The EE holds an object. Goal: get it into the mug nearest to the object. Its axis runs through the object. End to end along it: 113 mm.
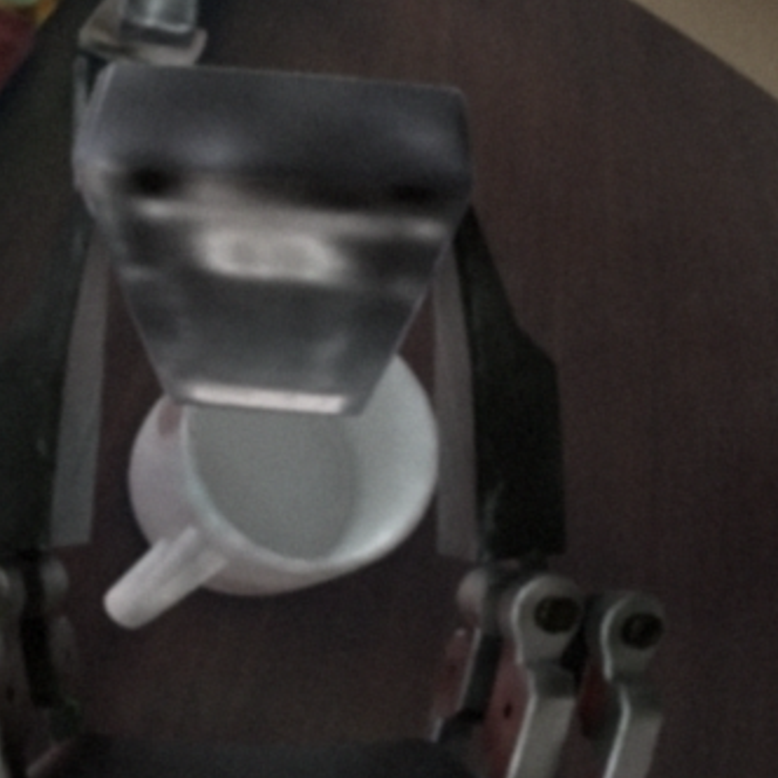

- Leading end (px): (268, 384)
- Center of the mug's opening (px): (318, 437)
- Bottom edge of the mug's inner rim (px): (321, 563)
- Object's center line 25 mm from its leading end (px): (269, 354)
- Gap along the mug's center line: 15.4 mm
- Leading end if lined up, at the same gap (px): (337, 425)
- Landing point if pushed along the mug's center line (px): (254, 399)

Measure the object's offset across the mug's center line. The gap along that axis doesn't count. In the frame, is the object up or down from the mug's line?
It's up from the line in the frame.

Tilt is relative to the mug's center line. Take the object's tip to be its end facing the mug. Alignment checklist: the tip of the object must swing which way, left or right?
left

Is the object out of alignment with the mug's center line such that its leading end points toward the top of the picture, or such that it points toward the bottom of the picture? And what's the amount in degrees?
1 degree down

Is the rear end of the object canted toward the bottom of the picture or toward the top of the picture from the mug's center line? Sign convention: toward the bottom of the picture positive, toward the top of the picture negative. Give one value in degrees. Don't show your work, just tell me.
-1
